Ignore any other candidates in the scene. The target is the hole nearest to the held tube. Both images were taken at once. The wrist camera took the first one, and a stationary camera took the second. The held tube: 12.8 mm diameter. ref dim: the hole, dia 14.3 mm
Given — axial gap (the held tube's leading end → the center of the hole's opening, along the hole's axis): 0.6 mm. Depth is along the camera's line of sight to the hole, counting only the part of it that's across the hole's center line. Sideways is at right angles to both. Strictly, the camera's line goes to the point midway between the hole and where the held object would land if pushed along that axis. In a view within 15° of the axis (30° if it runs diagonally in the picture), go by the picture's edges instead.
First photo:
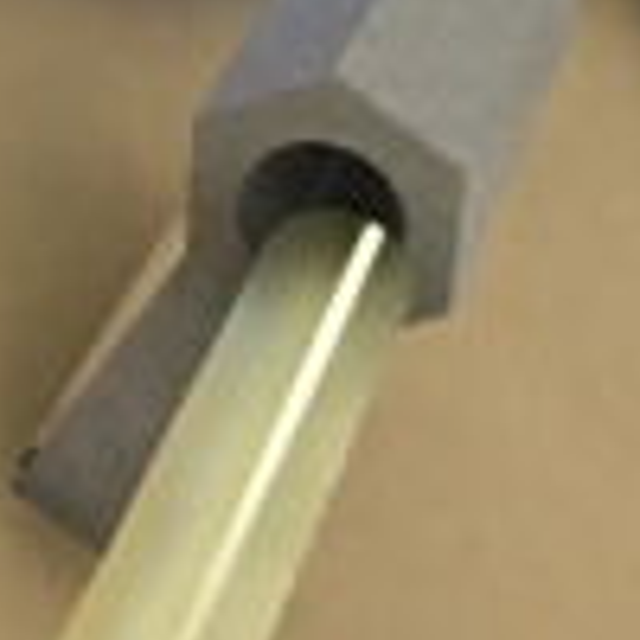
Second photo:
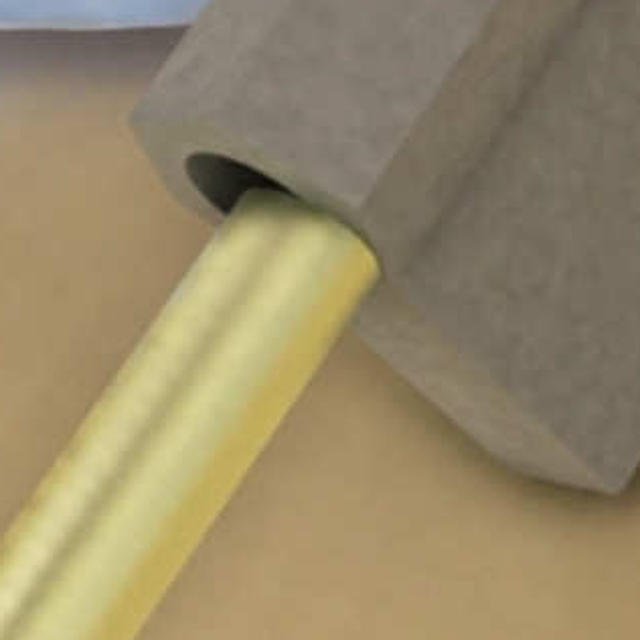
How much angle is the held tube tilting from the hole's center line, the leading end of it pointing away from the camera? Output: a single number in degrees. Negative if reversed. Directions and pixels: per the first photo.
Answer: 1.1
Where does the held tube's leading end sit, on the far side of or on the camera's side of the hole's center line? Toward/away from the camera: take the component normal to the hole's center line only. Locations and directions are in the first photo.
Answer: Far side
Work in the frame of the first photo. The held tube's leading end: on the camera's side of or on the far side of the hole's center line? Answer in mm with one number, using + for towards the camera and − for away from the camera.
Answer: -4.0
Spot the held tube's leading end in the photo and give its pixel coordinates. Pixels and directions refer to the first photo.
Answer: [335, 279]
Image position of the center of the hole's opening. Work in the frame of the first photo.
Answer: [321, 220]
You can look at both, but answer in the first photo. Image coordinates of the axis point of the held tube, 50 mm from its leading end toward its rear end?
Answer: [175, 623]
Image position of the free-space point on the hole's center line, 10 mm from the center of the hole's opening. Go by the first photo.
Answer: [289, 279]
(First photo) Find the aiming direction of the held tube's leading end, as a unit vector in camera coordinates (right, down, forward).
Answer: [0.22, -0.49, 0.85]
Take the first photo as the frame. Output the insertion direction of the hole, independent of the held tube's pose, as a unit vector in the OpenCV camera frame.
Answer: [0.24, -0.49, 0.84]
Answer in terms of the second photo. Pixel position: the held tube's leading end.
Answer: [308, 236]
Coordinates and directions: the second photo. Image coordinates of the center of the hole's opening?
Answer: [258, 204]
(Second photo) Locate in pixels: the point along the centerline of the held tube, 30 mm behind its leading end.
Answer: [106, 530]
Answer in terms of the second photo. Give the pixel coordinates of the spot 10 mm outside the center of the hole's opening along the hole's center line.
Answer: [194, 299]
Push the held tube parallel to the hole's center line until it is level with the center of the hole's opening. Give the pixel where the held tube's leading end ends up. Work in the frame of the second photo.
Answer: [313, 230]
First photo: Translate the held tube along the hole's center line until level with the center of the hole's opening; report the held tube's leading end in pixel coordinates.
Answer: [337, 275]
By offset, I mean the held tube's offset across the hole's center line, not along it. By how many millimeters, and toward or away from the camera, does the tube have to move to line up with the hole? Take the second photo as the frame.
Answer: 1.7 mm away from the camera.
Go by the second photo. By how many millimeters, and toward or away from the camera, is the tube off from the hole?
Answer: 1.7 mm toward the camera.
